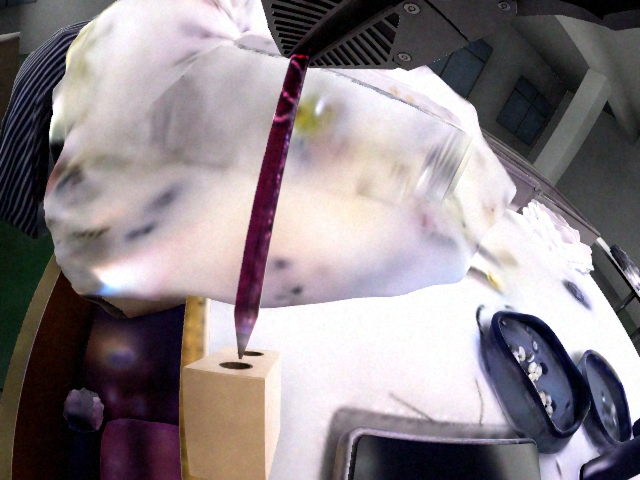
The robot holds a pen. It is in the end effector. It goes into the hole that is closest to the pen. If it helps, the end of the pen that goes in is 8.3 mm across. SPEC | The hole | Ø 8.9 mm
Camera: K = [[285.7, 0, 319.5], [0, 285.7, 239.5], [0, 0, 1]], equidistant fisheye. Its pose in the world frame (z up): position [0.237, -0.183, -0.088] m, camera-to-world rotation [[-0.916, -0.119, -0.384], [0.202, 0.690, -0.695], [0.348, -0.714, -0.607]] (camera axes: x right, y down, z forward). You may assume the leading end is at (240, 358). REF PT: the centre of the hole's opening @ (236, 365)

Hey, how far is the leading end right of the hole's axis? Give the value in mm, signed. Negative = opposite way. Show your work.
Leading end at (240, 358), hole at (236, 365)
Gap along the axis ≈ 1.0 mm
Pushed straight in, it lands at (240, 361)
Its miss has a component of 3.9 px right
Scale that way ≈ 3.16 px/mm
Offset = 3.9 / 3.16 = 1.2 mm
Final answer: 1.2
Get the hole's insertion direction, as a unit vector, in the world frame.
[0.00, 0.82, -0.58]
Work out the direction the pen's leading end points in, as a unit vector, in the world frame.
[0.09, 0.79, -0.60]
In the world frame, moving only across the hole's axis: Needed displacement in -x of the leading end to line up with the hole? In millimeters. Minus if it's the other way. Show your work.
Move right ≈ -1.2 mm, along [-0.99, 0.08, 0.11]
Move away from the camera ≈ -5.5 mm, along [-0.14, -0.57, -0.81]
x: -1.2 × -0.99 + -5.5 × -0.14 = 2.0 mm
Final answer: -2.0
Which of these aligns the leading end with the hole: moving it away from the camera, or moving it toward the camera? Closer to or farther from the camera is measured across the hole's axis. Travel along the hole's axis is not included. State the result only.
toward
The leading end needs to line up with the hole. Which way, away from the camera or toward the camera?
toward
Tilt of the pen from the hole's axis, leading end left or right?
left
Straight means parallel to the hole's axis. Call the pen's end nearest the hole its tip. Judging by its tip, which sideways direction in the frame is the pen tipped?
Left
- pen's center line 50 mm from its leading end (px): (263, 210)
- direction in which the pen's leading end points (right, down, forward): [-0.13, 0.97, -0.22]
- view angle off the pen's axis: 77 degrees
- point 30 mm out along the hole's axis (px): (240, 268)
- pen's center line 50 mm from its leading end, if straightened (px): (249, 209)
